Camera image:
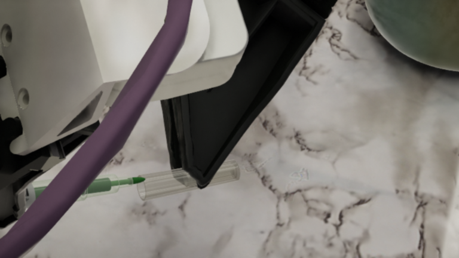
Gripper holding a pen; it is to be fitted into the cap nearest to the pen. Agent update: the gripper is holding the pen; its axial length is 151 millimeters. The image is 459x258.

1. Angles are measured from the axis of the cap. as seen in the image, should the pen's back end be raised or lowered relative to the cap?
it should be lowered.
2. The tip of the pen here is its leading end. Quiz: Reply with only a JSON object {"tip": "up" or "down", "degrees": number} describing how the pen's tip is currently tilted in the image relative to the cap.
{"tip": "down", "degrees": 3}
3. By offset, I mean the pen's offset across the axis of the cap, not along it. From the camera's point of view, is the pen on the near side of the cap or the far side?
The near side.
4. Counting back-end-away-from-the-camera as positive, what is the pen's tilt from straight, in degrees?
-8 degrees
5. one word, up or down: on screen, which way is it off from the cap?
up
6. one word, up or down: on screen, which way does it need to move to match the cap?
down
